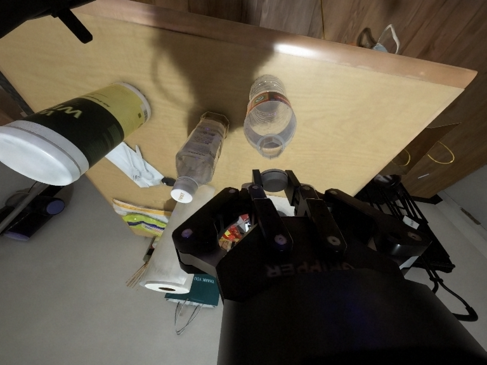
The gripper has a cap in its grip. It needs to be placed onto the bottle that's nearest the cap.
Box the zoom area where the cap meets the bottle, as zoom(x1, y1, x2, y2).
zoom(210, 110, 310, 210)
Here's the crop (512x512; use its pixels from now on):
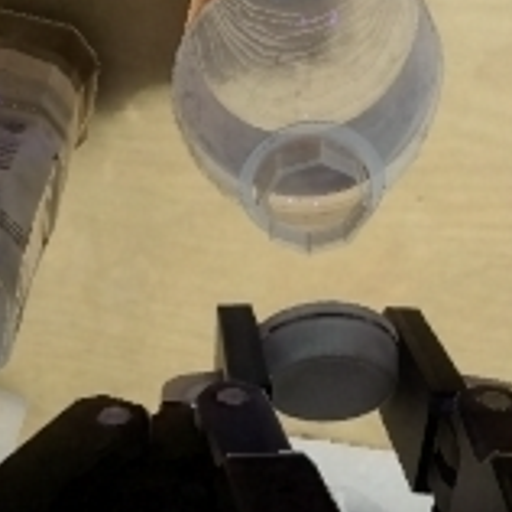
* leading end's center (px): (321, 343)
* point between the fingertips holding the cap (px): (312, 347)
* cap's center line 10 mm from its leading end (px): (325, 384)
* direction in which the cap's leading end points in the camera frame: [0.02, -0.81, 0.59]
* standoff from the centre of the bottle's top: 24.3 mm
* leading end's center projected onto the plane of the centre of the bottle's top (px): (316, 269)

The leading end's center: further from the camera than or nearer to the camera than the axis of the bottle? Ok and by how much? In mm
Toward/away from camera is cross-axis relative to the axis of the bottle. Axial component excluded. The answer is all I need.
further, 15.7 mm

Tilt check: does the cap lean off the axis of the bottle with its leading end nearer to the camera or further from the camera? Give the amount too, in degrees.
nearer, 9.2°
